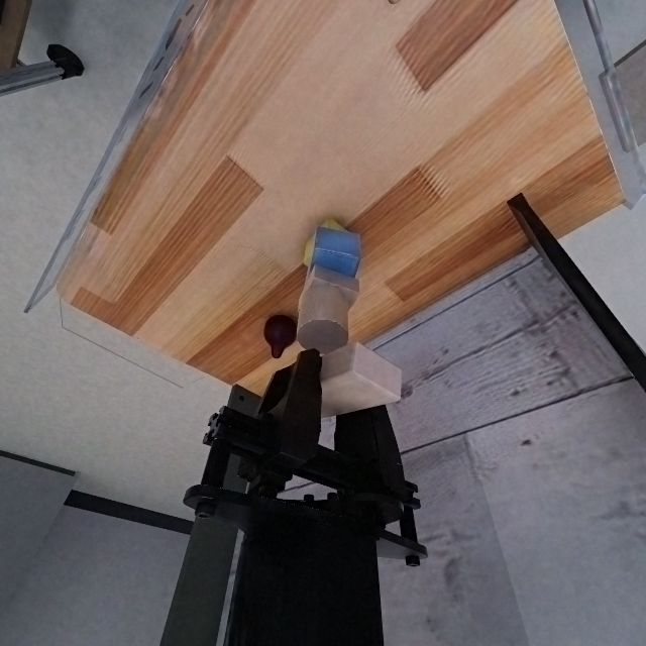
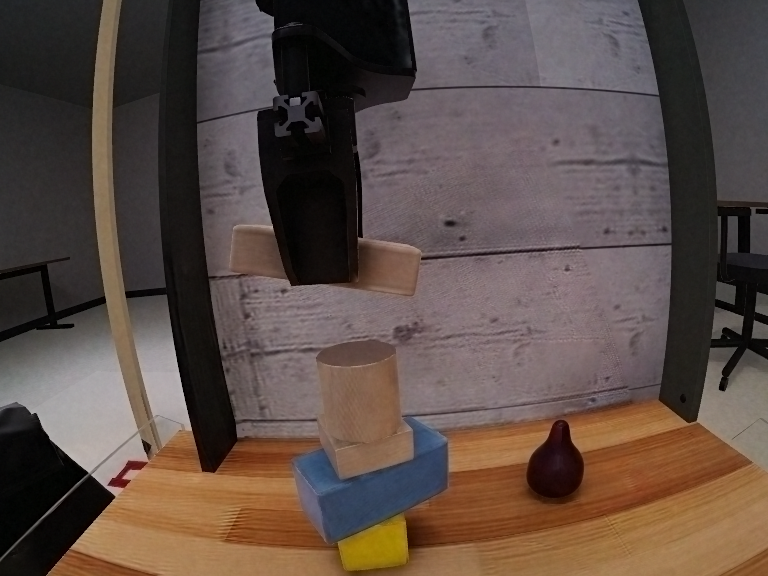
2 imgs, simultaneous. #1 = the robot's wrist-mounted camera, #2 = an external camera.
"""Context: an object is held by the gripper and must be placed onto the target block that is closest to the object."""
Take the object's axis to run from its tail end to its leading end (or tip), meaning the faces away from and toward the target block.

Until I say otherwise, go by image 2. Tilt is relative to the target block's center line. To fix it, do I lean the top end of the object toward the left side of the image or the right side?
Left side
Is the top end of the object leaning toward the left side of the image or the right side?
Right side
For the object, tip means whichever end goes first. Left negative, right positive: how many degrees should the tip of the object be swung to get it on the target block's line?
13°
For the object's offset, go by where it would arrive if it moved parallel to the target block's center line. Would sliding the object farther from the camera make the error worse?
Yes
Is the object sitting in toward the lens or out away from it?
out
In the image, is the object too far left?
Yes
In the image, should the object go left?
No
